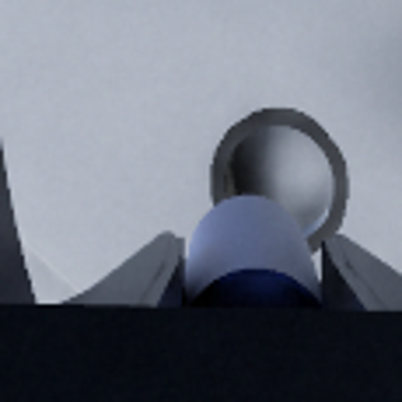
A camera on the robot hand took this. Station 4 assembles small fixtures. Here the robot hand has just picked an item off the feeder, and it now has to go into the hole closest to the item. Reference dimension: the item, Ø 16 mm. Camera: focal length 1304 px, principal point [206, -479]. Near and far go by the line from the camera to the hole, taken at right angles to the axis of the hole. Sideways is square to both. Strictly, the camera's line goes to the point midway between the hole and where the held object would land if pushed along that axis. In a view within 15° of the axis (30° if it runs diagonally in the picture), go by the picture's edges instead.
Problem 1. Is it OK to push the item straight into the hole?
No. Swing the item's rear end 4.9 degrees left and 9.5 degrees away from the camera, pivoting on its leading end. Move the item 0.6 mm toward the camera. Then slide it straight in.
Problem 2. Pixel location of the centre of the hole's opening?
[279, 184]
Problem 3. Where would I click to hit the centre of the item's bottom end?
[248, 263]
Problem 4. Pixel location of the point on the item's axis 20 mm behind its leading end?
[251, 297]
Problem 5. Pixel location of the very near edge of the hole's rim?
[300, 131]
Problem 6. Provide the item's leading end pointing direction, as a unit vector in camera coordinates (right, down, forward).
[0.01, 0.34, 0.94]
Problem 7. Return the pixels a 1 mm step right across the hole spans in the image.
6.6
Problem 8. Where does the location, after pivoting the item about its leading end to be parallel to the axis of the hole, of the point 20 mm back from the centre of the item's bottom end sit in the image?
[226, 319]
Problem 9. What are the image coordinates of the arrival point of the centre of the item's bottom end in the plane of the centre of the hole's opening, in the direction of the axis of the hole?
[278, 189]
